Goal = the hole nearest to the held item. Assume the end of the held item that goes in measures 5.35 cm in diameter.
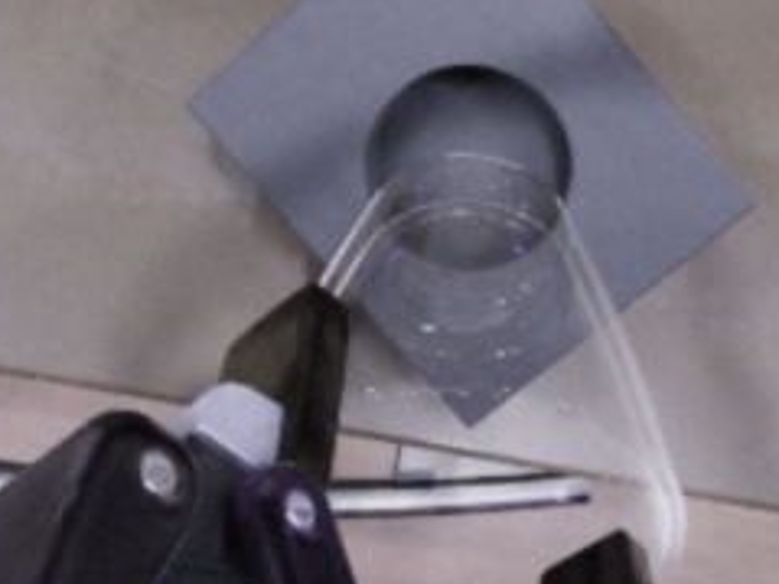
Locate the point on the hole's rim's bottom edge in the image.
(467, 271)

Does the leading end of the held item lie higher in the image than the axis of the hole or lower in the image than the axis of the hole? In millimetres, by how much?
Lower, 9 mm

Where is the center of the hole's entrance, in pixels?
(467, 169)

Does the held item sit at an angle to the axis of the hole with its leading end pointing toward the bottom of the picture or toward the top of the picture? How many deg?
Up, 27°

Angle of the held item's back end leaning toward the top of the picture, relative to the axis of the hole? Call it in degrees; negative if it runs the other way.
-27

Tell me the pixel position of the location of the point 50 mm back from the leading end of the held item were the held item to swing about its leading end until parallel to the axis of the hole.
(442, 297)

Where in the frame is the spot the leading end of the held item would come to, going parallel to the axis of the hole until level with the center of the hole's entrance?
(475, 205)

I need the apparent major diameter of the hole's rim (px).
209 px

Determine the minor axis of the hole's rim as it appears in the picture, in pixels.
204 px

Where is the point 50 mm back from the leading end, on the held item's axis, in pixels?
(459, 408)

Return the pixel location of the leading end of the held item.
(465, 231)

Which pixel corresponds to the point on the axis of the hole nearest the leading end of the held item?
(457, 190)

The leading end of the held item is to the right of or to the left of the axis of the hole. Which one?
Right

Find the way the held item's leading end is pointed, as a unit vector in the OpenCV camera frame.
[0.01, -0.59, 0.81]

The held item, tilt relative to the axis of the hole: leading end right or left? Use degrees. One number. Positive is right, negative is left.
-3

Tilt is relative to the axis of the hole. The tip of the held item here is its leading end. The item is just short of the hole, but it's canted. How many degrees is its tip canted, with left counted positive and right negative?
+3°
